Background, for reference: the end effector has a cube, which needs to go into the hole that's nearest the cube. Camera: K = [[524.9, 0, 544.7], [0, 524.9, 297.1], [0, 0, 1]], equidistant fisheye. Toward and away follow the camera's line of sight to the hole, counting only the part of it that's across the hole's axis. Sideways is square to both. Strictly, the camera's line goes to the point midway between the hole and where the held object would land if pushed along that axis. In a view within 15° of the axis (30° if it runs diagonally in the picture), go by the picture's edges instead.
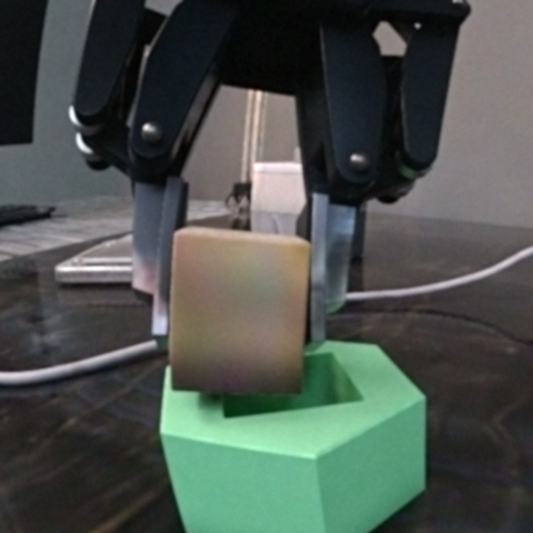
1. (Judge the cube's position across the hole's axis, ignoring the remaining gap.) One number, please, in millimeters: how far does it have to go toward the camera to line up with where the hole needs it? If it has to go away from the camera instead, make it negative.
-1.4 mm

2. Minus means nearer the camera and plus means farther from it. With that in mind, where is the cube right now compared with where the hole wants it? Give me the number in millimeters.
-1.4 mm

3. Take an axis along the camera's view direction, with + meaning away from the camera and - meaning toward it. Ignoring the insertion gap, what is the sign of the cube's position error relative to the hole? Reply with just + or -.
-

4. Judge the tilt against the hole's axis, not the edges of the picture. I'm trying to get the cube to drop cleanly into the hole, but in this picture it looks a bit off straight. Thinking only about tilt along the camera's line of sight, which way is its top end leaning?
Away from the camera

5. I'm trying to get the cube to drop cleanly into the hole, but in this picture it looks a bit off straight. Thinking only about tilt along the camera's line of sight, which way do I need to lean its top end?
Toward the camera

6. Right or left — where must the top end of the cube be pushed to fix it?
It must be pushed to the left.

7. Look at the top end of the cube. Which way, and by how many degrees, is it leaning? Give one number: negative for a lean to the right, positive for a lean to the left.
-6°

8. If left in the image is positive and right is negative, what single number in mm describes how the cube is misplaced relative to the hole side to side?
+12.4 mm
